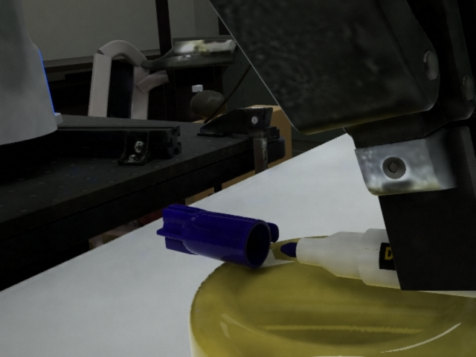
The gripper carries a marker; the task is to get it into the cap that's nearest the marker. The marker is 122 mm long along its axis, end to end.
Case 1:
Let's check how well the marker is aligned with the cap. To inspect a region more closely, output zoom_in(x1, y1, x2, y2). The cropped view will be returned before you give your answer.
zoom_in(210, 160, 370, 320)
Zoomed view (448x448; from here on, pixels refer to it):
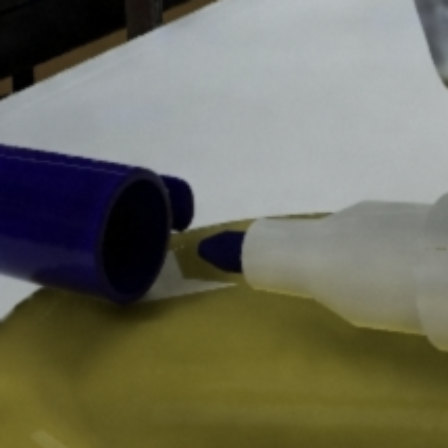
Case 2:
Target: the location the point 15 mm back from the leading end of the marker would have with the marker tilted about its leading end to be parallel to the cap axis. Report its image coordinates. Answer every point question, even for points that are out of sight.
(325, 275)
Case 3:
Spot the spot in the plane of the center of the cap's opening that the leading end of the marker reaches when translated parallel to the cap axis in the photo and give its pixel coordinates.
(108, 229)
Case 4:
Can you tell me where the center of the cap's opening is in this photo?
(135, 236)
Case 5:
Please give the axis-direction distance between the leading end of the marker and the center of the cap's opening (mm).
12
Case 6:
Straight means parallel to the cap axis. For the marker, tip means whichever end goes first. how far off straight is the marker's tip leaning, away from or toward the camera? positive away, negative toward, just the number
+3°
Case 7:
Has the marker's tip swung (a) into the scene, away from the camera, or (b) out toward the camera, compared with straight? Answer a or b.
a
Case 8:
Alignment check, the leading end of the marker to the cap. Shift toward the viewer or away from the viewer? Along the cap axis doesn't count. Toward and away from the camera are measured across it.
Away
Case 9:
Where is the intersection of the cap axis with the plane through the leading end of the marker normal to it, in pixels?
(224, 255)
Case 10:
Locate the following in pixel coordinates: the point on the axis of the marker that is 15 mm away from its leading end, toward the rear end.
(324, 259)
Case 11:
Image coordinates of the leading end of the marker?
(198, 248)
